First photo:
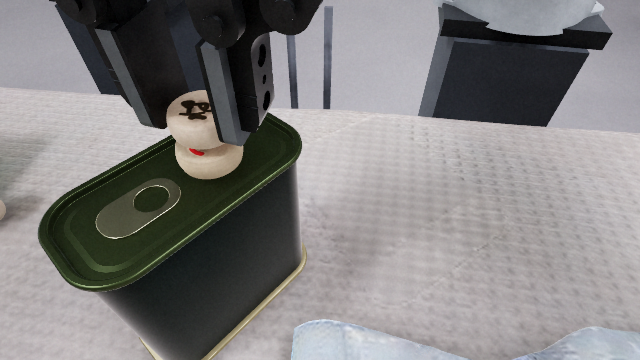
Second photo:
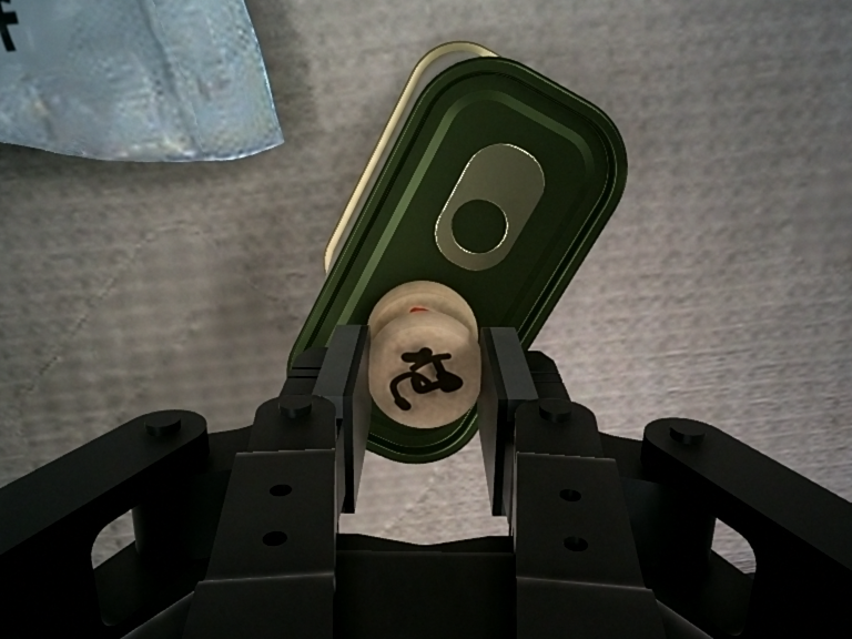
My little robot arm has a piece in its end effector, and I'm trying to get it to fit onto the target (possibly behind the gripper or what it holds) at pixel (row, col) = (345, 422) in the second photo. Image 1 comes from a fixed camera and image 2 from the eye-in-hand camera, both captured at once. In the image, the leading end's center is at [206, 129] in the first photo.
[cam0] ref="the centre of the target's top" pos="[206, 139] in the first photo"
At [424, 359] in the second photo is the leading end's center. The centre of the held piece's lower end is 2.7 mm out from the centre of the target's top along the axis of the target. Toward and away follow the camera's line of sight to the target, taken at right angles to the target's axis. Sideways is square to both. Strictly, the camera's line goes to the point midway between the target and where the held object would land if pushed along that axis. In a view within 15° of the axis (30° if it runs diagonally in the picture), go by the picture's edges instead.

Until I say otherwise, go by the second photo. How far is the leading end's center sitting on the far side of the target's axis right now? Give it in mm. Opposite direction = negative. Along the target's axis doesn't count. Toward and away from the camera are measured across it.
2.1
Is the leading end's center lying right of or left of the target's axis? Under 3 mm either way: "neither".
neither
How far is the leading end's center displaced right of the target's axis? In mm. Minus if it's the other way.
0.3
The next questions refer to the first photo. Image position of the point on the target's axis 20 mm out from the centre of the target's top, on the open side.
[192, 93]
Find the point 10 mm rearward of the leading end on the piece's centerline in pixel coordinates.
[200, 107]
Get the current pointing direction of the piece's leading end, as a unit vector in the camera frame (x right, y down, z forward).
[-0.03, 0.68, 0.73]
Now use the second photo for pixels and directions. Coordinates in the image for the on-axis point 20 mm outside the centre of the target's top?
[424, 386]
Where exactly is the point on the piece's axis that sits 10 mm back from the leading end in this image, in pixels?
[424, 380]
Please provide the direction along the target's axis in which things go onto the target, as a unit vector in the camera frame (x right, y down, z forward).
[-0.03, -0.37, 0.93]
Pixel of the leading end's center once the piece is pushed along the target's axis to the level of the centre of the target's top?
[424, 353]
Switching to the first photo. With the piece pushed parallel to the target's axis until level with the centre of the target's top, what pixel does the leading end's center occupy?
[208, 135]
